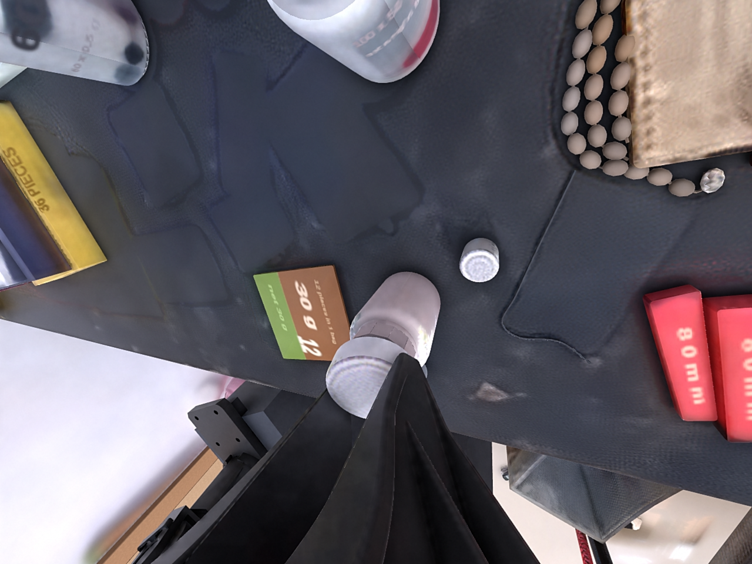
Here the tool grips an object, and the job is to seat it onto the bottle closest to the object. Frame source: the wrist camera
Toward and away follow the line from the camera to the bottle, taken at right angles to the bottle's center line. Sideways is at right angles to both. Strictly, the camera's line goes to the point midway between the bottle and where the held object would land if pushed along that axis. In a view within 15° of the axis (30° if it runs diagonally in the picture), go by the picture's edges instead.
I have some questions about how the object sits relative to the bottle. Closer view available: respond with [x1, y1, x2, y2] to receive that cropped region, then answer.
[290, 310, 410, 430]
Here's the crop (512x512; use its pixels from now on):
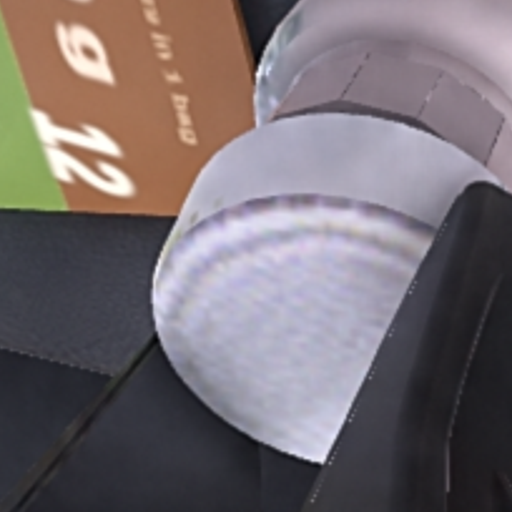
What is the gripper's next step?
Swing the object's tail end 9 deg left, pivoting on its leading end. Then guide it straight on.
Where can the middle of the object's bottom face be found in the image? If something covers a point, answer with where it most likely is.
(362, 246)
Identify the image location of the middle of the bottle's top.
(370, 229)
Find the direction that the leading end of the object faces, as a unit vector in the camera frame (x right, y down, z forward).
[0.18, -0.46, 0.87]
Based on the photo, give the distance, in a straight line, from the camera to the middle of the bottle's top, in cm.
13.8 cm
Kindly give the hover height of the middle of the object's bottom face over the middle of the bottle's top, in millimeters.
3.1 mm
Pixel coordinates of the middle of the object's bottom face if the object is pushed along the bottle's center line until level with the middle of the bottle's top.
(371, 228)
